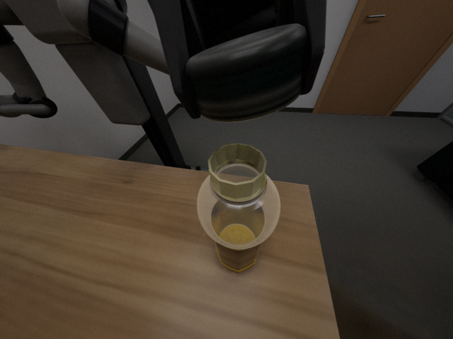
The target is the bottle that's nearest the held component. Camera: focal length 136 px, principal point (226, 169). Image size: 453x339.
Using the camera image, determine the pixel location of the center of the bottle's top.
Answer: (236, 161)
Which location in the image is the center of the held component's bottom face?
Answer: (246, 97)
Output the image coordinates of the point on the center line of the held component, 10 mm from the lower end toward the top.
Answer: (243, 69)
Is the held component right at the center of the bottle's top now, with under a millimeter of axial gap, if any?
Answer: No
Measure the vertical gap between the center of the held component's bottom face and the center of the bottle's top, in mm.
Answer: 35.4
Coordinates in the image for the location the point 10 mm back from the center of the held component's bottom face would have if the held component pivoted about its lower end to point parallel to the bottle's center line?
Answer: (247, 69)
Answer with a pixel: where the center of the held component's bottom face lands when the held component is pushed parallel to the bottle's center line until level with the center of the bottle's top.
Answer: (243, 157)
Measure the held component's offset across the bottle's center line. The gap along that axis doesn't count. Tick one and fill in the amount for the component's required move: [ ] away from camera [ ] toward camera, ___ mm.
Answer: Toward camera, 3.0 mm
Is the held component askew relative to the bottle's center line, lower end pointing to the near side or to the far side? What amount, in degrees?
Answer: 1° to the near side
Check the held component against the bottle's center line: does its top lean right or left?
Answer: Left
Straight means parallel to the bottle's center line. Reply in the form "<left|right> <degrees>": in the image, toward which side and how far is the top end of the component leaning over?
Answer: left 10
